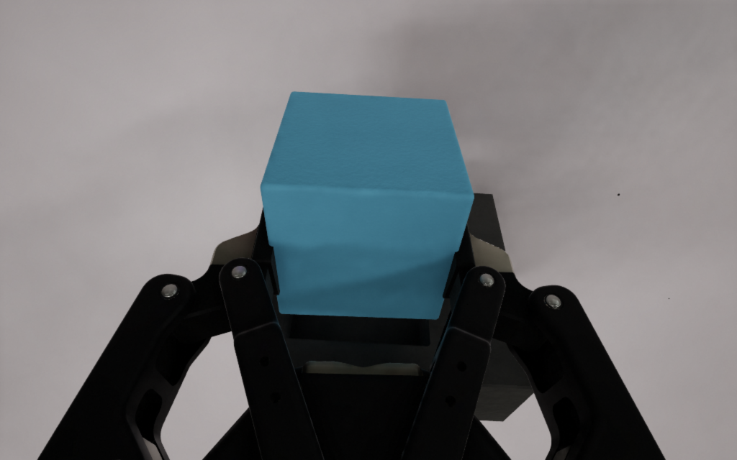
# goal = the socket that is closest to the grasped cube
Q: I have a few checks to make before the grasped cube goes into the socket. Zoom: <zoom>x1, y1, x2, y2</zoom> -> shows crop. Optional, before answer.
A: <zoom>210, 60, 540, 390</zoom>
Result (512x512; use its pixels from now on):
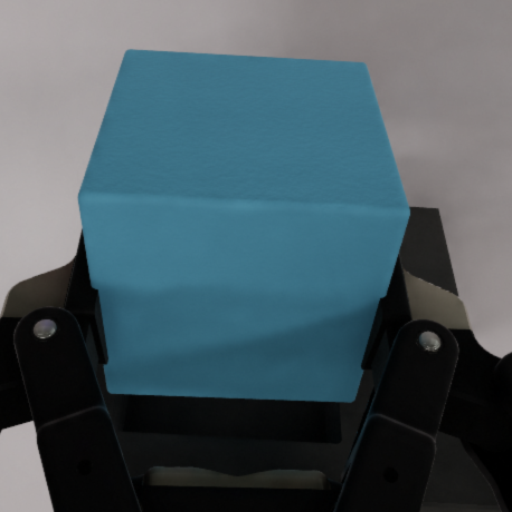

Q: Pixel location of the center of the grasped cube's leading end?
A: [234, 308]

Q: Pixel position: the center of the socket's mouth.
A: [231, 338]

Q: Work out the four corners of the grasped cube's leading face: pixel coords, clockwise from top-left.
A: [138, 233], [331, 241], [355, 405], [106, 396]

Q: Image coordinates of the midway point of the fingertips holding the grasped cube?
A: [239, 200]

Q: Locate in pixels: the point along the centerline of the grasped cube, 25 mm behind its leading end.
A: [238, 240]

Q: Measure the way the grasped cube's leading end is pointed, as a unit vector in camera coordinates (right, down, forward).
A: [-0.06, 0.73, 0.68]

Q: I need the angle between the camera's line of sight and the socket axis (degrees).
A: 34 degrees

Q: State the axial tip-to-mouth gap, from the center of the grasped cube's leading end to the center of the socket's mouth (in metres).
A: 0.020 m

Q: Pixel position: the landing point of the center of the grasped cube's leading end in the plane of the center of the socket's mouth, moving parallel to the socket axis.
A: [230, 348]

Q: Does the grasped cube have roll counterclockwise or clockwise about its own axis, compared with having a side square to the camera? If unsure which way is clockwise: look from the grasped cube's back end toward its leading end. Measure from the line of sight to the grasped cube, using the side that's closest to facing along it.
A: Counterclockwise

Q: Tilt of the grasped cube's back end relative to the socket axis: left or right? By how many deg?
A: Left, 1 degree

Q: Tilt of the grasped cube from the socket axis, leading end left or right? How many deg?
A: Right, 1 degree

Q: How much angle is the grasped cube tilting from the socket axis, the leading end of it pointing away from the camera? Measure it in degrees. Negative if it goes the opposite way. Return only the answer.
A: -7

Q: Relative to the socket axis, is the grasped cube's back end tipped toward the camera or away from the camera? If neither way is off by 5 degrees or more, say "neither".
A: Away

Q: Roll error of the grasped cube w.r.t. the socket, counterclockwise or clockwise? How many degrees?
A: Counterclockwise, 1 degree

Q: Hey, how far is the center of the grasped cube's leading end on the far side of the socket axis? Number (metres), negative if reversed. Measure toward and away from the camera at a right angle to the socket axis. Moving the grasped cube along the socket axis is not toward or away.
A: -0.004

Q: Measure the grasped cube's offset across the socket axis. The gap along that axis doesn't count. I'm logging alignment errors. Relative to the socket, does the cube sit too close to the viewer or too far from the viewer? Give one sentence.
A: It sits too close to the viewer.
